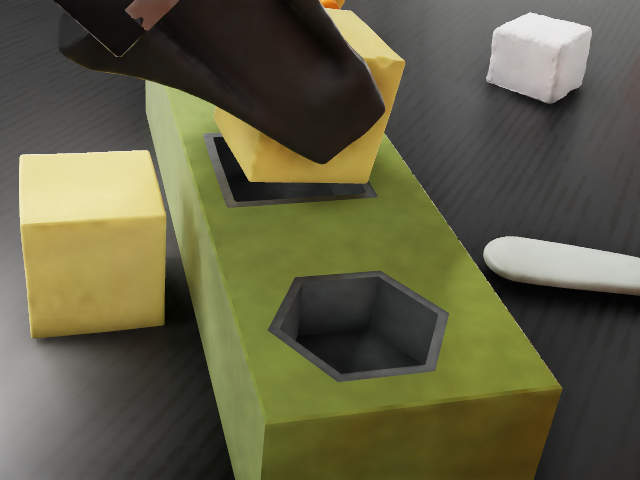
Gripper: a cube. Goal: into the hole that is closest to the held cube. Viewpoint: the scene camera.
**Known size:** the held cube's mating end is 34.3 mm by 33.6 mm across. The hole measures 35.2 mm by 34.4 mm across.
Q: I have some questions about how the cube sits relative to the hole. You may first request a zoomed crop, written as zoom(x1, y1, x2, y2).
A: zoom(120, 40, 440, 360)
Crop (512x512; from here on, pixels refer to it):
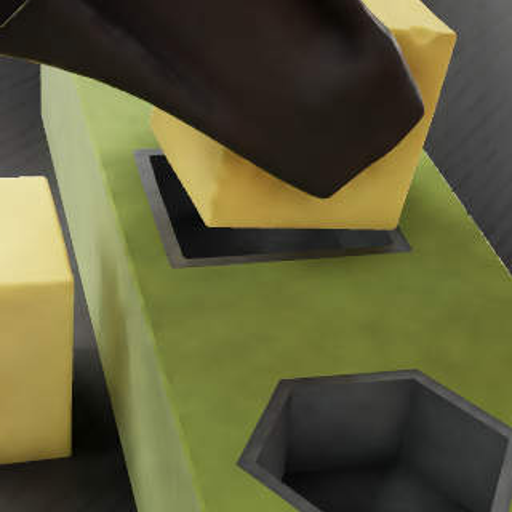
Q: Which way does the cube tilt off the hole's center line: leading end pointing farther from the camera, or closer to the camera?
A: closer
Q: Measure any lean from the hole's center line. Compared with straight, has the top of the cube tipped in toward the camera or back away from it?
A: It has tipped 2 degrees back away from the camera.
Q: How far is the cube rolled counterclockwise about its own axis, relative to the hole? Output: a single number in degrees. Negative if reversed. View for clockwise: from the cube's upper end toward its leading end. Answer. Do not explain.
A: 6
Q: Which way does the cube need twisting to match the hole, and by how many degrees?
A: Clockwise, 6°
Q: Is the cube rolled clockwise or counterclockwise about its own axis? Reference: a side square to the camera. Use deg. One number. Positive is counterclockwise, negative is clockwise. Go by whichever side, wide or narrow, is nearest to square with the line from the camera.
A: 26
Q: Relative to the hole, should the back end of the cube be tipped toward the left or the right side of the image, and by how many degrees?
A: Toward the left side, 8 degrees
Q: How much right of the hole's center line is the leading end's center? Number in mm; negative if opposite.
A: 0.3
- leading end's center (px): (269,177)
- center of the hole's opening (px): (265,199)
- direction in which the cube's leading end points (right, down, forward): [-0.24, 0.83, 0.51]
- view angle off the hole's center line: 62°
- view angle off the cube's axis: 64°
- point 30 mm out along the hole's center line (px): (280,29)
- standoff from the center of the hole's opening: 4.1 mm
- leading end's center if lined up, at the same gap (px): (267,177)
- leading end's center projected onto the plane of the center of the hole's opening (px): (267,199)
